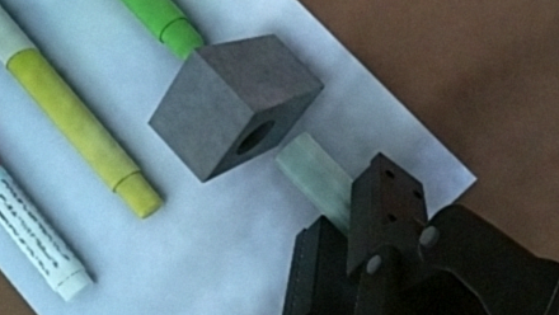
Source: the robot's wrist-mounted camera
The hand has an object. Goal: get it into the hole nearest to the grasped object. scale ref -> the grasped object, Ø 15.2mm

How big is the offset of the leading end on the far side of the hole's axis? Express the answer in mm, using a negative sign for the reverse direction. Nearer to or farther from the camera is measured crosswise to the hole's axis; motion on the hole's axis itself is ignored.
9
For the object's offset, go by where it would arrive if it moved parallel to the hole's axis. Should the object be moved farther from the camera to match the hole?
No
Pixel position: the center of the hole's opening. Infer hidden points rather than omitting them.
[255, 137]
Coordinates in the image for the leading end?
[290, 147]
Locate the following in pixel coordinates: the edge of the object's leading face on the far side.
[292, 149]
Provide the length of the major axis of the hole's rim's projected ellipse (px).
51 px
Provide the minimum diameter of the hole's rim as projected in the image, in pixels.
13 px
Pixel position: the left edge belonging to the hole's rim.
[236, 154]
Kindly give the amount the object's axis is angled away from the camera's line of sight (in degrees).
81°
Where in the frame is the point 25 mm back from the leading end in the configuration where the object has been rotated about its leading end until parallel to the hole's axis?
[339, 198]
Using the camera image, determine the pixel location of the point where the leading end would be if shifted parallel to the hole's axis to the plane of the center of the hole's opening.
[274, 130]
